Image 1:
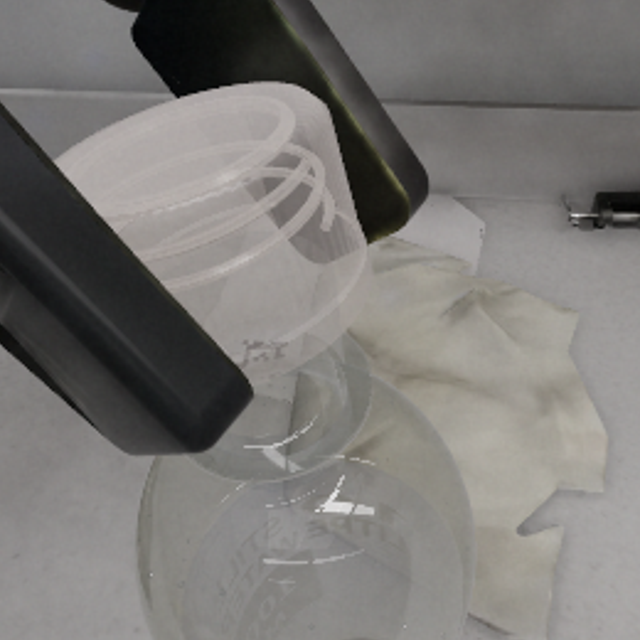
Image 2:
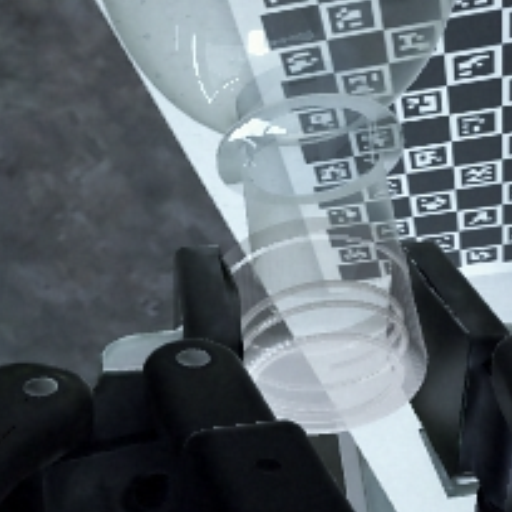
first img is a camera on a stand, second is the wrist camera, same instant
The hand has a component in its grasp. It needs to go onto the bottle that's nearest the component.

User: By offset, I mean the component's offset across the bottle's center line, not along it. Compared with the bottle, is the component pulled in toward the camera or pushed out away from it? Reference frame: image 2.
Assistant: Pushed out
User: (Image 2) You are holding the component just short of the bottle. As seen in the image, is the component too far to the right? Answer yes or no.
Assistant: No
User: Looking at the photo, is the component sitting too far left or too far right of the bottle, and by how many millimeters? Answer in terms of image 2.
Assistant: Too far left, 3.2 mm
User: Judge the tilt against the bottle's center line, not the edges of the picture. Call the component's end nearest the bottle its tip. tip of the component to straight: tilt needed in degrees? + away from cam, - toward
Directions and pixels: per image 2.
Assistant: -11°
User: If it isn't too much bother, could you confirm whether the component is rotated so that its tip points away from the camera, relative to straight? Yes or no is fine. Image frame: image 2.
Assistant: Yes
